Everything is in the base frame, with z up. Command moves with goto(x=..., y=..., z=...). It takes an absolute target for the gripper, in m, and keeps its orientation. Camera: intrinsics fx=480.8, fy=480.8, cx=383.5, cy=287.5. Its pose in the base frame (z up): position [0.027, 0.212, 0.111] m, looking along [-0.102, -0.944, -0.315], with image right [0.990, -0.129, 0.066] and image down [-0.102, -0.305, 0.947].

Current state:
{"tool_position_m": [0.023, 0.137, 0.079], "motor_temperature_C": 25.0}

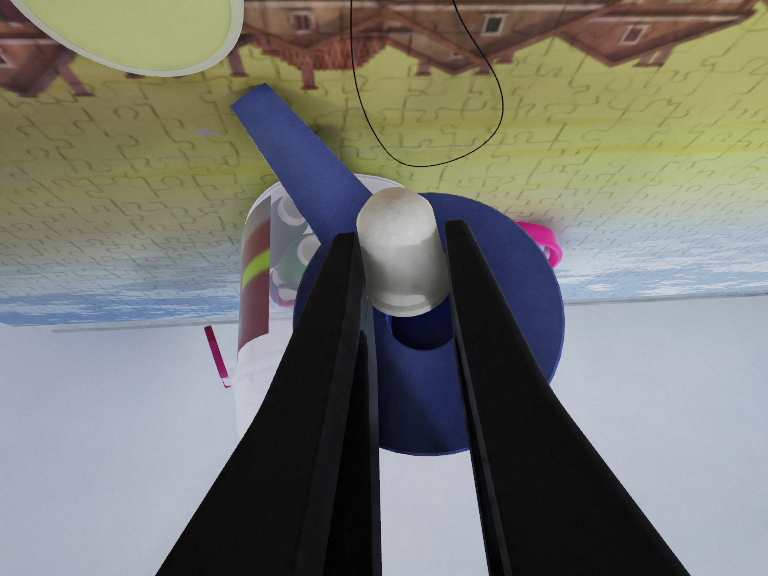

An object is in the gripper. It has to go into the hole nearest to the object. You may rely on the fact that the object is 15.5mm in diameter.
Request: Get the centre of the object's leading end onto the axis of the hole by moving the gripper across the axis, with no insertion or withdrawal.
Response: goto(x=0.025, y=0.137, z=0.079)
